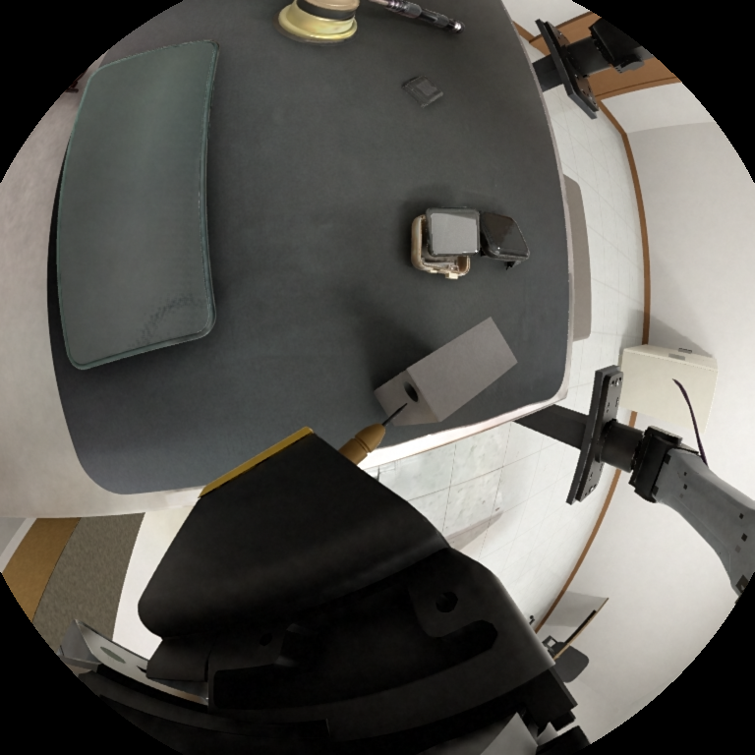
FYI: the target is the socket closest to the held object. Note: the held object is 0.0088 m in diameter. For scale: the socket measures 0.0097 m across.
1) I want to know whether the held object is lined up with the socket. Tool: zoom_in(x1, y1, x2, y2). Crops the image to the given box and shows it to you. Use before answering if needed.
zoom_in(330, 340, 480, 490)
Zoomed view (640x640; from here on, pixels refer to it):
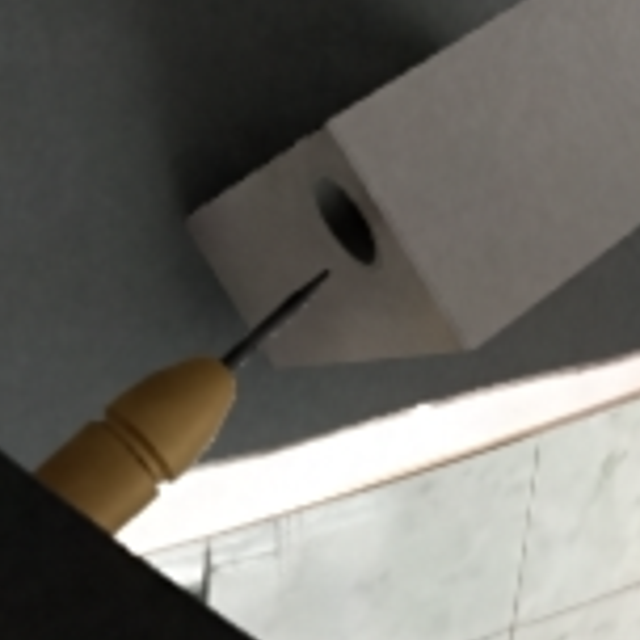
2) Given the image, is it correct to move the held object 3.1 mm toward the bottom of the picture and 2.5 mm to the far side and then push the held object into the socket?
No. That move goes the wrong way. Tilt the held object's back end 9° toward the top of the picture and 5° to the far side, pivoting on its leading end. Shift the held object 3.1 mm toward the top of the picture and 2.5 mm to the far side. Then push it straight in.
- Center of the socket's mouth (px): (344, 220)
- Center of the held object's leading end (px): (328, 271)
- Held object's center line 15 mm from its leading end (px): (211, 380)
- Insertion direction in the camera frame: [0.82, -0.49, 0.28]
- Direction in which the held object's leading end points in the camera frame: [0.71, -0.59, 0.38]
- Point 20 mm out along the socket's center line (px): (166, 334)
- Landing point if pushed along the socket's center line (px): (370, 243)
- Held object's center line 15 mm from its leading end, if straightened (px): (191, 360)
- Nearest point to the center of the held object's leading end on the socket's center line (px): (302, 247)
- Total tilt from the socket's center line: 10°
